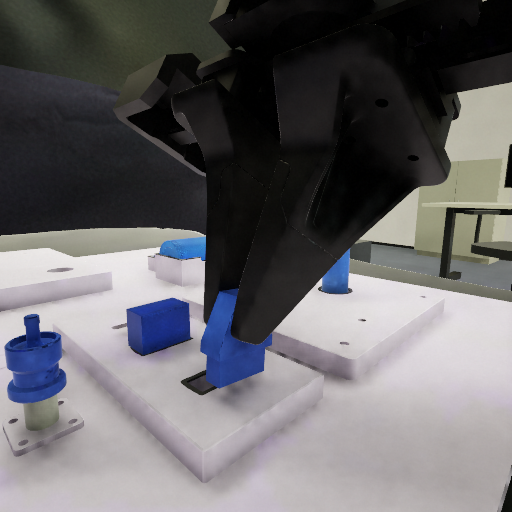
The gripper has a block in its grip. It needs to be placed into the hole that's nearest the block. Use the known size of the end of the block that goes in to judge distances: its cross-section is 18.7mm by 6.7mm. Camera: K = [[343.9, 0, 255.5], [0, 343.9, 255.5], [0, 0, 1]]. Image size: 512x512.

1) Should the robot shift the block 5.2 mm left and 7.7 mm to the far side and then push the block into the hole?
No. Swing the block's upper end 3° left and 4° to the near side, pivoting on its leading end. Then make that move, and slide it straight in.
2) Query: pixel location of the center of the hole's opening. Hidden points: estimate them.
(219, 374)
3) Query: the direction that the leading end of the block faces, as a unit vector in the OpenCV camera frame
[-0.05, 0.99, 0.11]
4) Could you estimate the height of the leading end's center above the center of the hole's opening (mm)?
3.8
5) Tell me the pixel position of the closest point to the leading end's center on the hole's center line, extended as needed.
(219, 363)
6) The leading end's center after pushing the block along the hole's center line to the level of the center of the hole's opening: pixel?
(236, 386)
